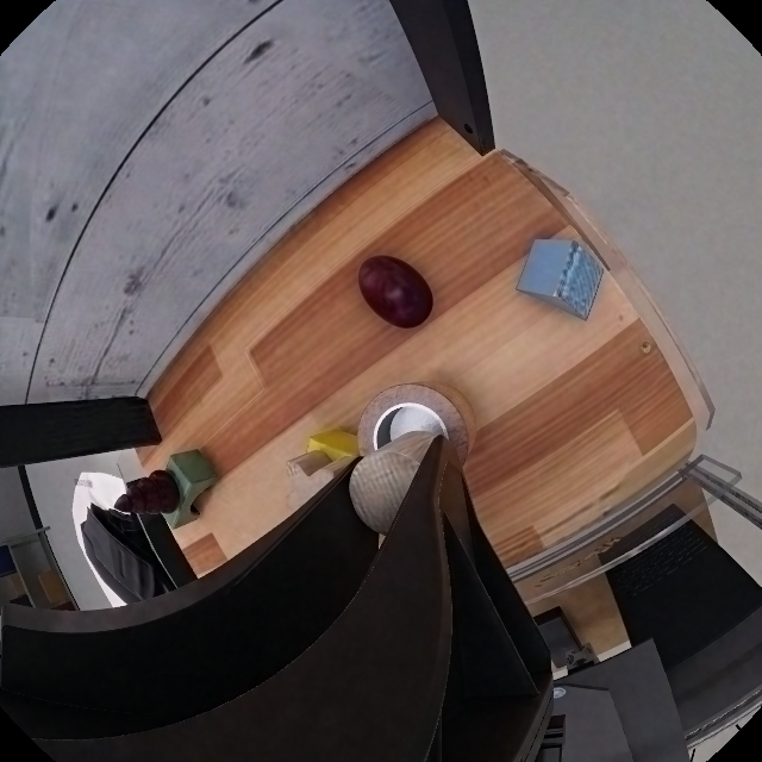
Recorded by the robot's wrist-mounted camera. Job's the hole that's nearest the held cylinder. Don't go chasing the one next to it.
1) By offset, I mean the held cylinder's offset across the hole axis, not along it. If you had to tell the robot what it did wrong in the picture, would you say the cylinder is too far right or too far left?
I'd say it's too far right.

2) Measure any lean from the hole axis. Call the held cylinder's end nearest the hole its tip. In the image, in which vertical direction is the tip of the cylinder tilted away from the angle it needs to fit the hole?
Up

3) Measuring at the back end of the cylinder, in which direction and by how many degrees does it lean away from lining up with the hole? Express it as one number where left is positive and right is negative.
+3.6°

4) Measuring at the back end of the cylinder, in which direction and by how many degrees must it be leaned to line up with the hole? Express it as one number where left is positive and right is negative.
-3.6°

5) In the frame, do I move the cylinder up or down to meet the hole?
up

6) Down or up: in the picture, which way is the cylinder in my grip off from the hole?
down
